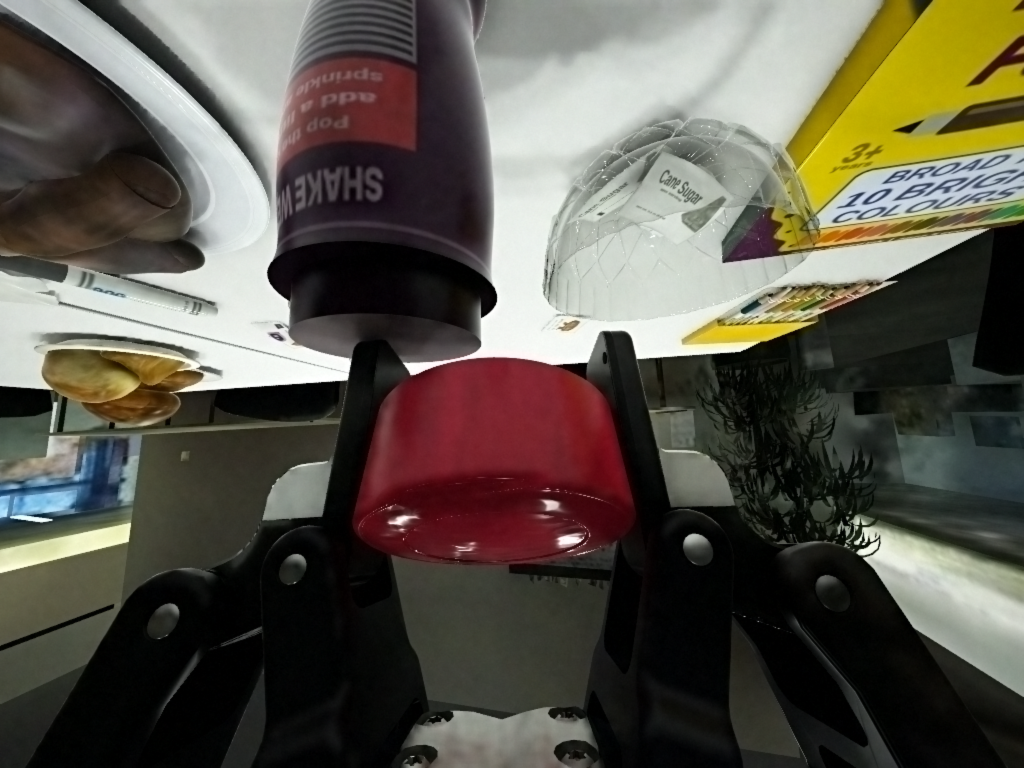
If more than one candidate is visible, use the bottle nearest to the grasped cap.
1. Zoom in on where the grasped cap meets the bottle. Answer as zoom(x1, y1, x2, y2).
zoom(200, 138, 830, 768)
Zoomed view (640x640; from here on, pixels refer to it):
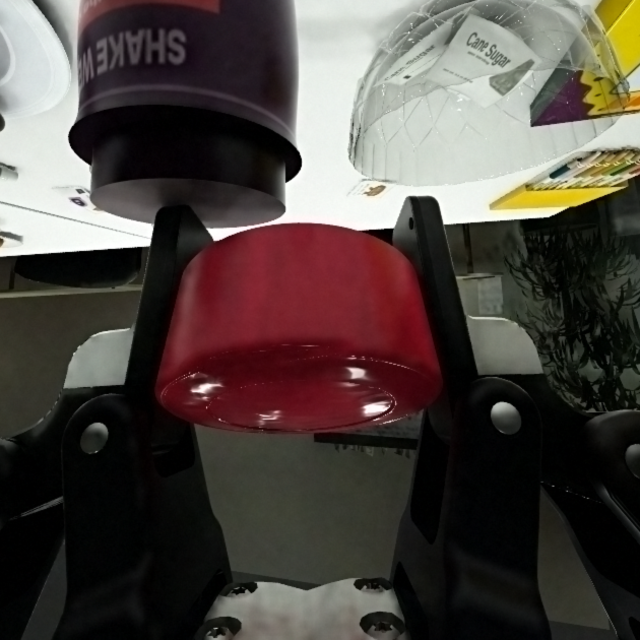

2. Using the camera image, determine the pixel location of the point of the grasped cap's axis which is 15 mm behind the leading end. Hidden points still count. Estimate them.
(301, 369)

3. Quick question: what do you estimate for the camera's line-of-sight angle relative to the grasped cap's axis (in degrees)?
59

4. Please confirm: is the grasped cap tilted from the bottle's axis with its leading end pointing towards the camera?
no

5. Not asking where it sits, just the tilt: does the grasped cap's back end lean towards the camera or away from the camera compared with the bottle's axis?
towards

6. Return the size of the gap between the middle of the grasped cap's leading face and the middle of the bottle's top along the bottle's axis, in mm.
21.8

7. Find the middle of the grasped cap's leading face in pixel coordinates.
(301, 300)

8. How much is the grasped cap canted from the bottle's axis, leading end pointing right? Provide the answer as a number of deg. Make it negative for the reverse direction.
5

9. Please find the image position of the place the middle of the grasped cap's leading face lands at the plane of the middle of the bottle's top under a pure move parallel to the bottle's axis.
(298, 202)

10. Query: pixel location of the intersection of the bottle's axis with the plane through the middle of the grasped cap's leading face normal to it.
(194, 303)

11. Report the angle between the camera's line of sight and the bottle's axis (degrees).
75

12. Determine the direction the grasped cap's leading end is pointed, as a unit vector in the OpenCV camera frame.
[-0.04, -0.78, 0.63]

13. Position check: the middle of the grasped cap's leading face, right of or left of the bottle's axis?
right

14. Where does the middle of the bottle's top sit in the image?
(196, 209)

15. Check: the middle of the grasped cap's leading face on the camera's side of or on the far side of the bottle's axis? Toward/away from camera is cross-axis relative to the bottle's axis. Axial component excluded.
camera's side

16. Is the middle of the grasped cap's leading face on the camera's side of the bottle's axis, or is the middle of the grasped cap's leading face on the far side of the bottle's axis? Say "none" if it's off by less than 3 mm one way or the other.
camera's side
